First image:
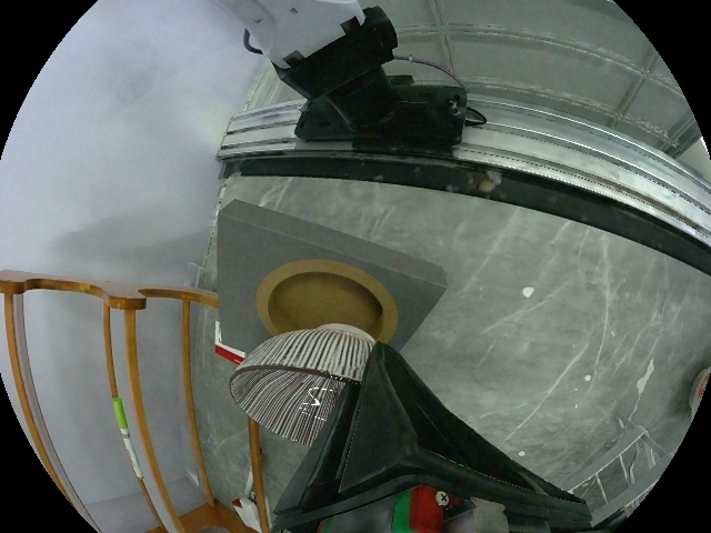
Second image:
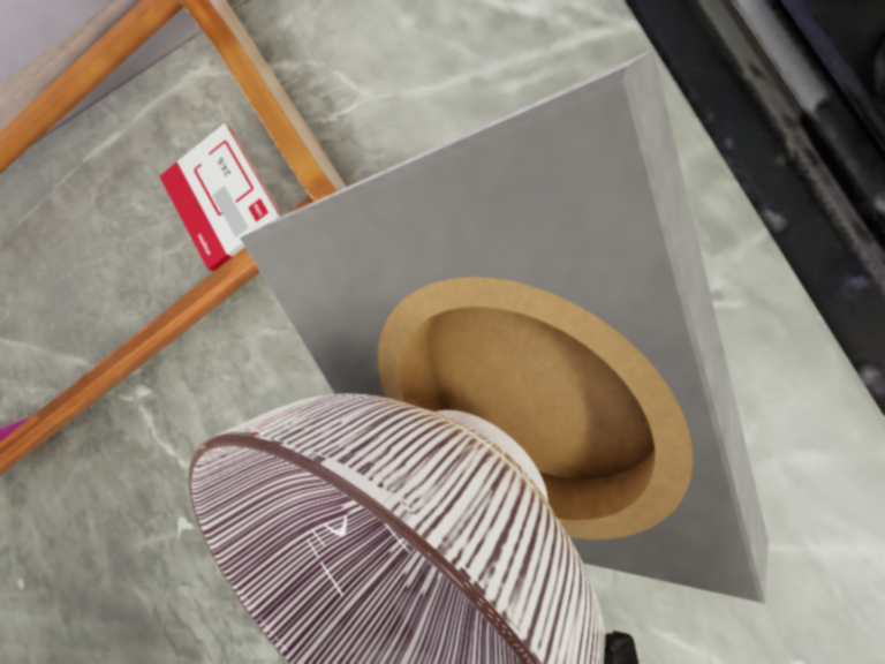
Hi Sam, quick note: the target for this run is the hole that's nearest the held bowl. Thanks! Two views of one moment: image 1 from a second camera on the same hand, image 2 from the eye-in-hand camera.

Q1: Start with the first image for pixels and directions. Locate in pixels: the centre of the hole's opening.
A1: (324, 319)
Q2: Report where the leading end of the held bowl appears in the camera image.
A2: (343, 347)
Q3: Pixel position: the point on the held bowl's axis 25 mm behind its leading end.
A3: (335, 377)
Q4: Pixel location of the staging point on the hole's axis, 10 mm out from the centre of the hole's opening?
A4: (322, 331)
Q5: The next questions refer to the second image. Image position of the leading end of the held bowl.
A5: (475, 474)
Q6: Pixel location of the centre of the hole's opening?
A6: (510, 423)
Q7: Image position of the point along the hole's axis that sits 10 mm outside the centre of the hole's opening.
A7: (495, 448)
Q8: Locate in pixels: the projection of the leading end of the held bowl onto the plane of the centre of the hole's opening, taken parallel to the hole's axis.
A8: (479, 467)
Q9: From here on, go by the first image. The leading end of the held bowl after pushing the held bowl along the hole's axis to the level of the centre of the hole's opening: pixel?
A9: (344, 344)
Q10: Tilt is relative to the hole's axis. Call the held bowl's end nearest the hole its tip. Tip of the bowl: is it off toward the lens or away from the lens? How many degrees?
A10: Away from the lens, 1.6°
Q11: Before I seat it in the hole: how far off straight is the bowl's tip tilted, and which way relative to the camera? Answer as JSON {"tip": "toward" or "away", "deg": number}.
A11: {"tip": "away", "deg": 1.6}
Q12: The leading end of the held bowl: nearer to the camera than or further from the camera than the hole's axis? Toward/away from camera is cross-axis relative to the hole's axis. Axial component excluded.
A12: Further
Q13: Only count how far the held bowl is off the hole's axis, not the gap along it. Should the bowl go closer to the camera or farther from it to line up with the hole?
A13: Closer
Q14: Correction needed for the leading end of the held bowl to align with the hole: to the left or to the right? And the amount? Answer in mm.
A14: Left, 15.3 mm
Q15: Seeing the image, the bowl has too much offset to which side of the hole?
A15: The right
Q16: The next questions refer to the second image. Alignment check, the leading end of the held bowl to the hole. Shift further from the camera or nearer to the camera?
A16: Nearer
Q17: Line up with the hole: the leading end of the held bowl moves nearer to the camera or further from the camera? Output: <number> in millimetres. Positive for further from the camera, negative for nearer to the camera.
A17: -27.3
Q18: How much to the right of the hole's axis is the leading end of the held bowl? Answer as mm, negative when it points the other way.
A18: -1.0
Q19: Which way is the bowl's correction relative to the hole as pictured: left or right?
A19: Right
